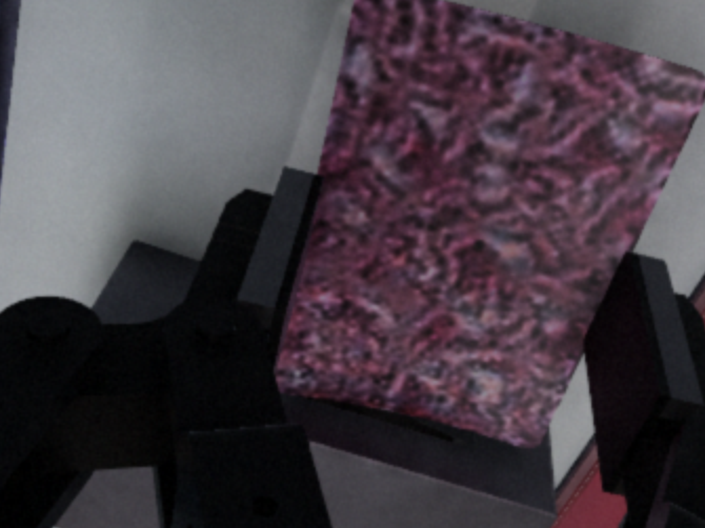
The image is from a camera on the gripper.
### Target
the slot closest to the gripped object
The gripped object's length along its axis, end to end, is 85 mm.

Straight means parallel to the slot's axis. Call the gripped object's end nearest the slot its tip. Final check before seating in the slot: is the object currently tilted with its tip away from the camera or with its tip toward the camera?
It is tilted with its tip 3.4° away from the camera.
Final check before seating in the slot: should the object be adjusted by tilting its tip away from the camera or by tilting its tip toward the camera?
It should be adjusted by tilting its tip 3.4° toward the camera.
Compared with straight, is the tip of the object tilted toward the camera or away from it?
The tip is tilted 3.4° away from the camera.
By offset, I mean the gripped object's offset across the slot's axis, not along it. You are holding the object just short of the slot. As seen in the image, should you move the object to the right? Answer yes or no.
No
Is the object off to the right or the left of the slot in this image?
The right
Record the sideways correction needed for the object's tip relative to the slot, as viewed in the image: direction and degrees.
Left, 5.4°
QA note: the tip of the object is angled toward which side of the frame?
Right
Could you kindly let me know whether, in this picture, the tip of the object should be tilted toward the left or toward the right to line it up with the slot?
The tip should be tilted toward the left.
